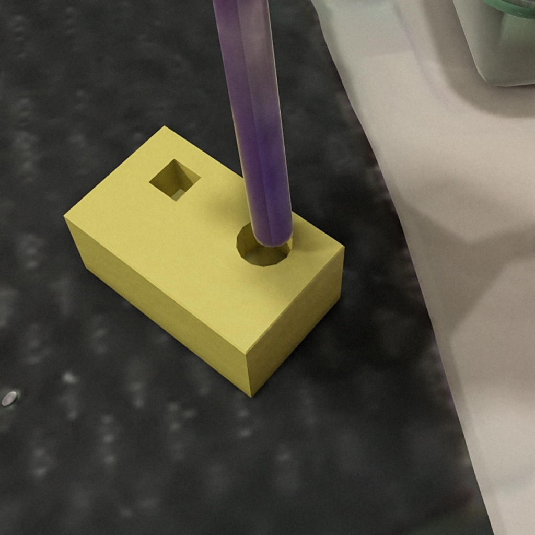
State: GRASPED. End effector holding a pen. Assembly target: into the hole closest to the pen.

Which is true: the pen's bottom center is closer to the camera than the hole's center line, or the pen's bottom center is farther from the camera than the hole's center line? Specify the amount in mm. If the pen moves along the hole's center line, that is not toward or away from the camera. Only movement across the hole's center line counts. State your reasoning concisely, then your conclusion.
Bottom at [273, 236], hole at [264, 242]
Gap along the axis ≈ 3.9 mm
Pushed straight in, it lands at [274, 243]
Its miss has a component of 1.9 px closer to the camera
Scale that way ≈ 2.98 px/mm
Offset = 1.9 / 2.98 = 0.6 mm
Answer: 0.6 mm closer

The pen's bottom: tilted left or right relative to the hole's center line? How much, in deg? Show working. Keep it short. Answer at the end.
Bottom at [273, 236]
50 mm back along its center line: [255, 101]
If it were straight, that would be at [268, 120]
The difference has a component of 11.4 px left
At about 4.31 px/mm, that's 11.4 / 4.31 = 2.6 mm
Its rear end leans asin(2.6 / 50) = 3° that way, so its bottom points right
Answer: 3° right

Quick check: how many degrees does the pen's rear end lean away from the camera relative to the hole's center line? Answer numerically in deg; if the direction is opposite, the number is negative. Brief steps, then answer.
If it were straight, the pen would be seen about 32° from end-on
It's seen about 40° from end-on
Its rear end leans 40 - 32 = 8° farther from the camera, so its bottom points closer to the camera
Answer: 8

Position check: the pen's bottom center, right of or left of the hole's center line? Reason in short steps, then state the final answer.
Bottom at [273, 236], hole at [264, 242]
Gap along the axis ≈ 3.9 mm
Pushed straight in, it lands at [274, 243]
Its miss has a component of 9.8 px right
Scale that way ≈ 3.51 px/mm
Offset = 9.8 / 3.51 = 2.8 mm
Answer: Right

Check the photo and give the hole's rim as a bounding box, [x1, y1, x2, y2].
[236, 218, 292, 266]

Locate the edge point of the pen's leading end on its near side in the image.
[274, 250]

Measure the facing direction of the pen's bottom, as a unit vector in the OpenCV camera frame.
[0.09, 0.60, 0.79]

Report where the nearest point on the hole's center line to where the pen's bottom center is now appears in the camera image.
[263, 234]
